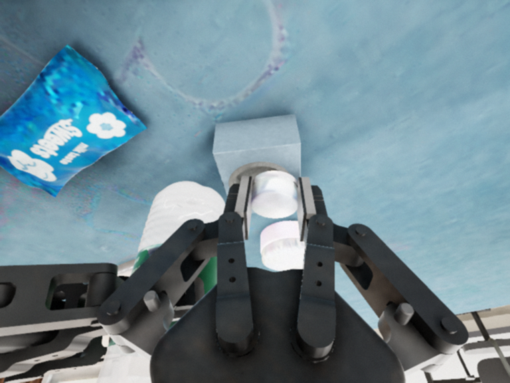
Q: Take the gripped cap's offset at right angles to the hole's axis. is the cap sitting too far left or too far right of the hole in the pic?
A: too far right
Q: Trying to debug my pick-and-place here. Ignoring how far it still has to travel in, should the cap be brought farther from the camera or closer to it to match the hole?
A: Farther
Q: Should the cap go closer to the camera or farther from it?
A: Farther
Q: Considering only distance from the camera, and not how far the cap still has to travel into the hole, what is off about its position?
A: It is too close to the camera
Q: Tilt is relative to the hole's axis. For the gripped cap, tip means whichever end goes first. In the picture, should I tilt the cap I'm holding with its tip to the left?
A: Yes
